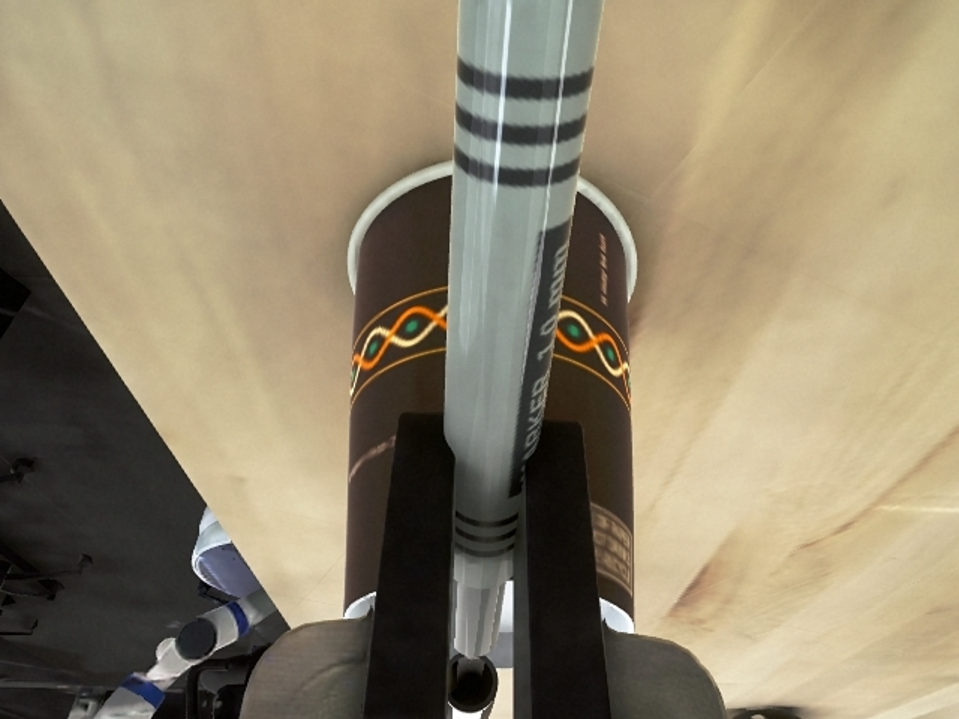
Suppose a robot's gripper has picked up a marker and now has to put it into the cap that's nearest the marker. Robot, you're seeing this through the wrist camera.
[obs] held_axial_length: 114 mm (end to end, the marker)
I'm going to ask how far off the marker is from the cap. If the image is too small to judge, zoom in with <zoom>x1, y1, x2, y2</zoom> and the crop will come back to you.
<zoom>340, 469, 590, 719</zoom>
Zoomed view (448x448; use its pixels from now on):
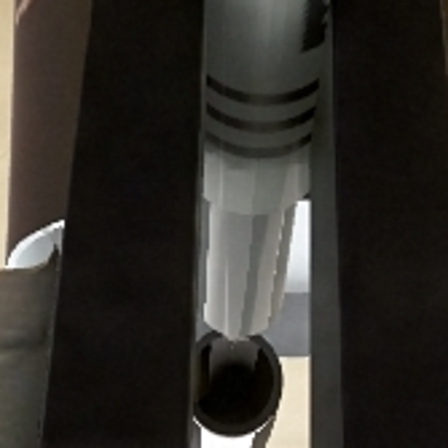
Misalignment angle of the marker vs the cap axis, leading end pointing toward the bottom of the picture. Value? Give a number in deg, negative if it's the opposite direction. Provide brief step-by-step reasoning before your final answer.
Leading end at (239,292)
30 mm back along its center line: (253,126)
If it were straight, that would be at (254,178)
The difference has a component of 53.4 px toward the top of the picture
At about 11.64 px/mm, that's 53.4 / 11.64 = 4.6 mm
Its back end leans asin(4.6 / 30) = 9° that way, so its leading end points toward the bottom of the picture
Answer: 9
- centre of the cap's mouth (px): (232,378)
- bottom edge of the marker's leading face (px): (239,337)
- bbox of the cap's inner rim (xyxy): [191, 335, 273, 424]
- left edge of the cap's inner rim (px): (190,378)
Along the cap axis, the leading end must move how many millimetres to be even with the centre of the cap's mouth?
Can't tell exactly from nearly end-on: about 24 to 41 mm. A side view would help.
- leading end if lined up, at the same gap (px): (245,290)
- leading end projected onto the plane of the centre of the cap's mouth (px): (226,380)
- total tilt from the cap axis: 9 degrees
